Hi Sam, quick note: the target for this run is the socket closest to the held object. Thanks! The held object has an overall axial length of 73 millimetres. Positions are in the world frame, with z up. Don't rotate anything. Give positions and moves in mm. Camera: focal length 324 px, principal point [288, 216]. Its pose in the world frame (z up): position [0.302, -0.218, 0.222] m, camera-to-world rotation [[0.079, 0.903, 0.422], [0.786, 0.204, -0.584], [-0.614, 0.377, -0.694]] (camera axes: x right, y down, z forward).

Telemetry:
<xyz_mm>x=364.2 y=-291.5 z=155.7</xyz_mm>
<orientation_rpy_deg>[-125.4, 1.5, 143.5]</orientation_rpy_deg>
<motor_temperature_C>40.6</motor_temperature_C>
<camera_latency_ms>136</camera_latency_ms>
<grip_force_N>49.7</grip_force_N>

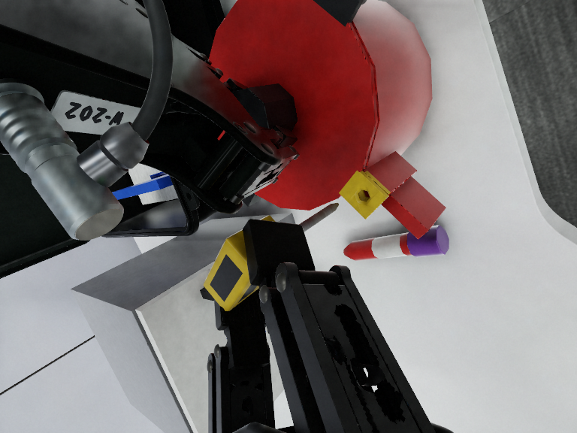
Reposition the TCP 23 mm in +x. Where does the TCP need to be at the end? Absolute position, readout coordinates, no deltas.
x=387.2 y=-291.5 z=155.7
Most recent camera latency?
136 ms
